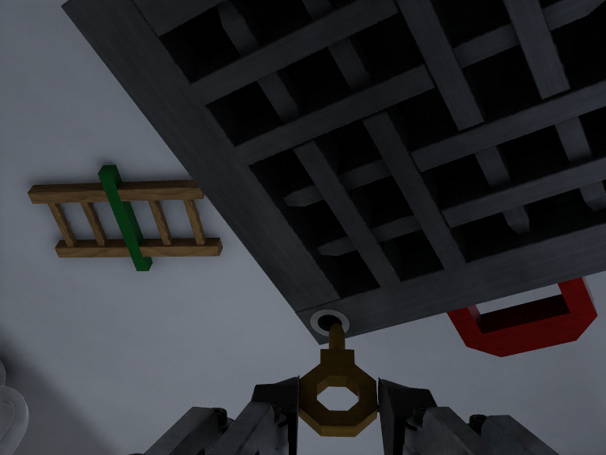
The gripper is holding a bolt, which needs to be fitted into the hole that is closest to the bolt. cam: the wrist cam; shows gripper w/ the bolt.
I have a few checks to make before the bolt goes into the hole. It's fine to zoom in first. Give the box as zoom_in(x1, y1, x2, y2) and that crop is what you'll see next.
zoom_in(270, 290, 400, 420)
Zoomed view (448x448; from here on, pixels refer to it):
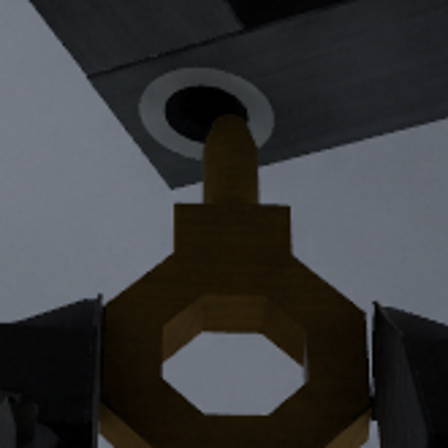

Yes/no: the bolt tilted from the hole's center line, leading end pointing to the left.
Yes

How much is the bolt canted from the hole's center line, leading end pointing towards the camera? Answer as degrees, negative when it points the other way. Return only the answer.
-1

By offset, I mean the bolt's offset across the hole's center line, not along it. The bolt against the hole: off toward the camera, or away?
toward the camera
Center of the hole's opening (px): (206, 114)
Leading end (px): (229, 124)
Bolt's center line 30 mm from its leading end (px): (233, 351)
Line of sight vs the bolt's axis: 48 deg
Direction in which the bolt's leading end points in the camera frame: [0.03, -0.63, 0.77]
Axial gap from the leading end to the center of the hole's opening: 3.4 mm
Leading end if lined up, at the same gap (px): (202, 137)
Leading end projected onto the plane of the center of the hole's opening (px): (233, 100)
